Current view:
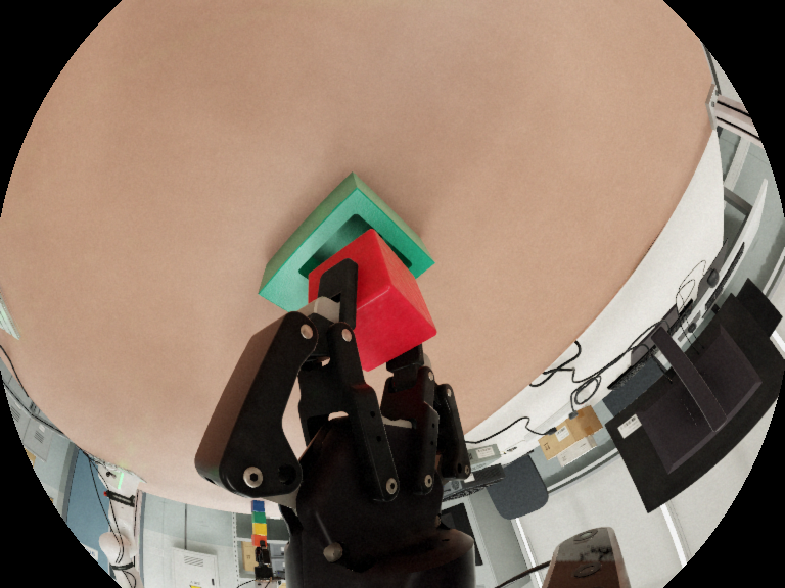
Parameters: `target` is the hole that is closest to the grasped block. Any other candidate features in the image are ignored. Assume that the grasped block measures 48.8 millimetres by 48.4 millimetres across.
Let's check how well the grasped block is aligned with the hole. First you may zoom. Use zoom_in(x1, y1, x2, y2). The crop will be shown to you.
zoom_in(250, 150, 470, 370)
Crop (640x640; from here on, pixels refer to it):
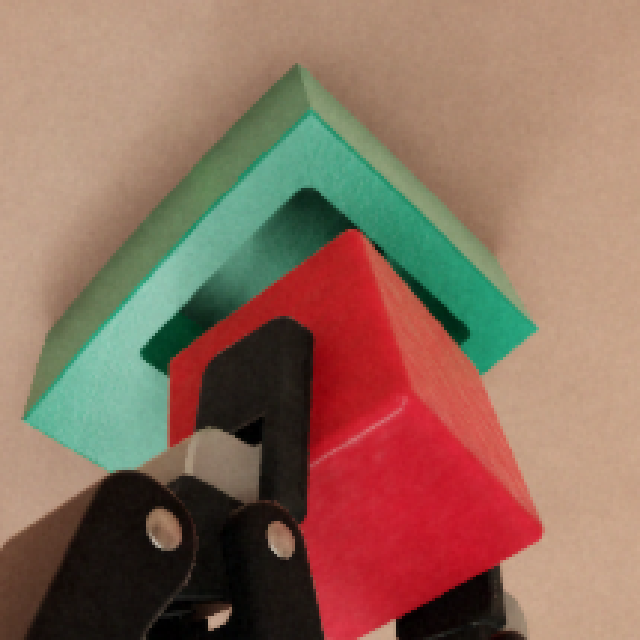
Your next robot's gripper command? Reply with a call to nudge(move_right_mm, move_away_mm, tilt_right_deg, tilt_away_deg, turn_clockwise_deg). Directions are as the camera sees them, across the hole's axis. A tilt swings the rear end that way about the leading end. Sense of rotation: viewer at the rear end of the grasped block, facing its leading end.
nudge(-3.4, -0.4, -1, -4, -7)
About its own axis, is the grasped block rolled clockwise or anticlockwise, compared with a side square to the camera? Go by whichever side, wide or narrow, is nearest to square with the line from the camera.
Anticlockwise
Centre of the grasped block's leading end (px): (327, 363)
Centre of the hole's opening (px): (308, 343)
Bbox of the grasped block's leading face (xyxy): [165, 221, 477, 474]
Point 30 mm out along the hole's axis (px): (323, 430)
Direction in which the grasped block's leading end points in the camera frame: [-0.21, -0.68, 0.70]
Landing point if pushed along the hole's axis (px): (323, 341)
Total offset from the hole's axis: 3.4 mm
